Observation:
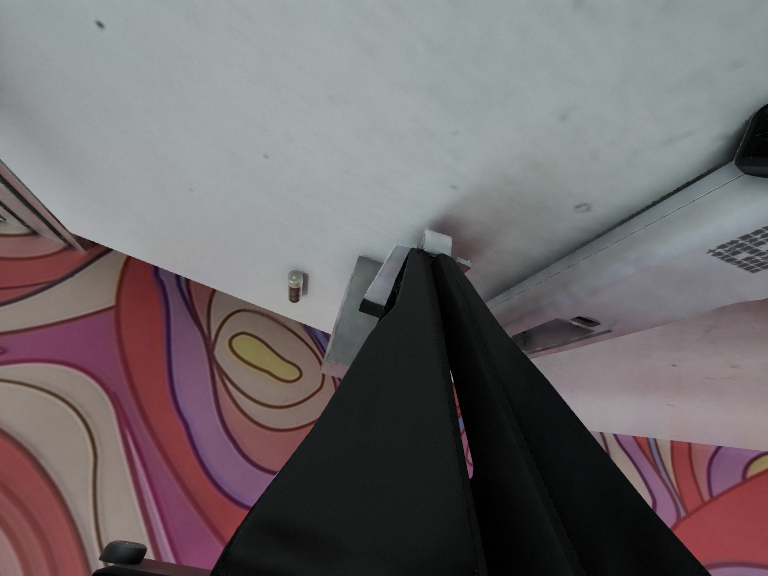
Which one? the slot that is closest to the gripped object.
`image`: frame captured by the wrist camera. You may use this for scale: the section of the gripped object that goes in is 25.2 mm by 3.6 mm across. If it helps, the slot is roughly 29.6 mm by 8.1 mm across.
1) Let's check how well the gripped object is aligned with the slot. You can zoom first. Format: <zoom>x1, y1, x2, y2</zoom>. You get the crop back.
<zoom>320, 190, 470, 340</zoom>
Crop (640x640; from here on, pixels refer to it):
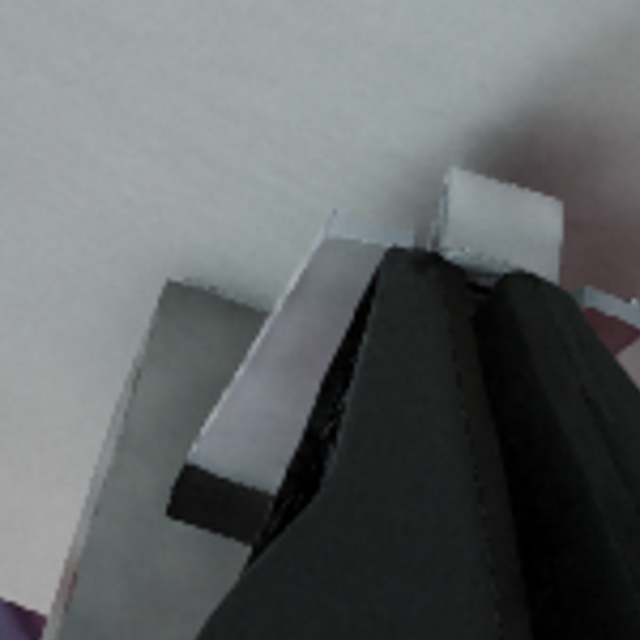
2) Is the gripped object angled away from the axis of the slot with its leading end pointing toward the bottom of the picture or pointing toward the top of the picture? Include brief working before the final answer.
Leading end at (287, 488)
50 mm back along its center line: (438, 326)
If it were straight, that would be at (456, 290)
The difference has a component of 37.5 px toward the bottom of the picture
At about 10.97 px/mm, that's 37.5 / 10.97 = 3.4 mm
Its back end leans asin(3.4 / 50) = 4° that way, so its leading end points toward the top of the picture
Answer: Up
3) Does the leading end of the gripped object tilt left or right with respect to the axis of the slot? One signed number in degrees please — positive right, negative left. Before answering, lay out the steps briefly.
Leading end at (287, 488)
50 mm back along its center line: (438, 326)
If it were straight, that would be at (456, 290)
The difference has a component of 19.2 px left
At about 11.57 px/mm, that's 19.2 / 11.57 = 1.7 mm
Its back end leans asin(1.7 / 50) = 2° that way, so its leading end points right
Answer: 2
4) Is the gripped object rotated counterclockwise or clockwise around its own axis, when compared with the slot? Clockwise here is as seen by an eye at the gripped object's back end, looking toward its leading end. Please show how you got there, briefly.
Across its leading end, its midline runs from (213, 468) to (361, 508)
Matched to the slot, that would run from (214, 465) to (360, 511)
So it's rolled about 3° counterclockwise
Answer: Counterclockwise
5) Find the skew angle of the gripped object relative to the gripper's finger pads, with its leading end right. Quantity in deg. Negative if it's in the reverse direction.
1
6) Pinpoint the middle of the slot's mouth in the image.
(284, 524)
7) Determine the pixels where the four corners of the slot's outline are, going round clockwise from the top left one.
(180, 460), (399, 530), (387, 589), (163, 518)
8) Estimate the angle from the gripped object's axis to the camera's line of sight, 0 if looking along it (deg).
21°
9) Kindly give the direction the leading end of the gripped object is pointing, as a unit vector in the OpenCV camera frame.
[-0.23, 0.31, 0.92]
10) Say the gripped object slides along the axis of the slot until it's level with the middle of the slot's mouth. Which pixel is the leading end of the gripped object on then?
(264, 516)
